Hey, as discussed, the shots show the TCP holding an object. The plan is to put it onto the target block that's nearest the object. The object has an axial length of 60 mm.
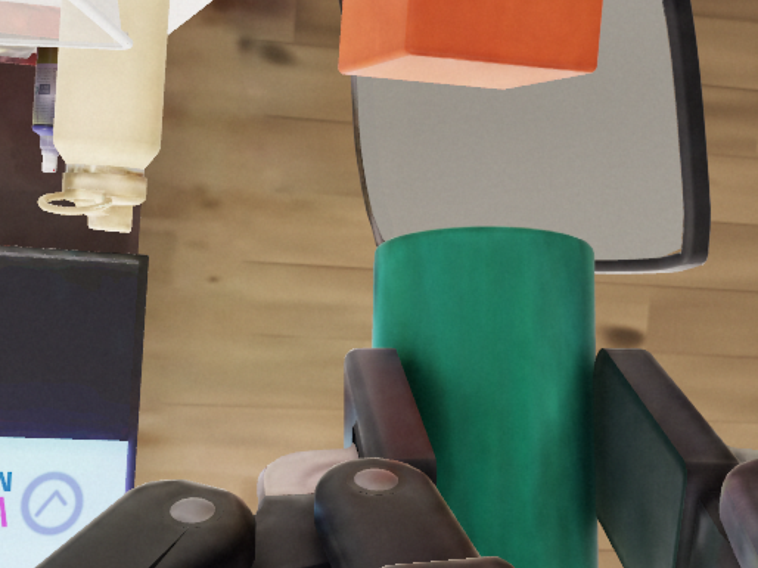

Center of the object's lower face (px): (481, 248)
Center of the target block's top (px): (459, 74)
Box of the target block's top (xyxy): [335, 53, 599, 92]
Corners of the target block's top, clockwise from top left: (335, 75), (404, 53), (599, 73), (506, 92)
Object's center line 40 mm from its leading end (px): (481, 530)
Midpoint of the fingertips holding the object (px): (487, 412)
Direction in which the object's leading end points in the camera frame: [0.04, -0.99, 0.16]
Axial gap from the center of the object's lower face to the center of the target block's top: 26.2 mm
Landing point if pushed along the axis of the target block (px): (496, 63)
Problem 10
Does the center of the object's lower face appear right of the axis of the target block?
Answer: Yes
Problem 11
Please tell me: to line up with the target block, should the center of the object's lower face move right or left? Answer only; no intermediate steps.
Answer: Left
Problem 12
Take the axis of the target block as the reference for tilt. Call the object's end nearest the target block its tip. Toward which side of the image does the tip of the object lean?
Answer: Left
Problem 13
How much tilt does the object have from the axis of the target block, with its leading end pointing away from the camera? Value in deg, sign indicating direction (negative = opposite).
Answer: 12
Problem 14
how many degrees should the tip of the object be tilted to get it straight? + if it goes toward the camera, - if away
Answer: +12°
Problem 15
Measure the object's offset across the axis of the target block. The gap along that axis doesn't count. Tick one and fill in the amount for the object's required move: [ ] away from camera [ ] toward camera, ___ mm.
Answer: Away from camera, 12.3 mm
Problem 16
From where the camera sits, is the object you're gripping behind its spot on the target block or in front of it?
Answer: In front
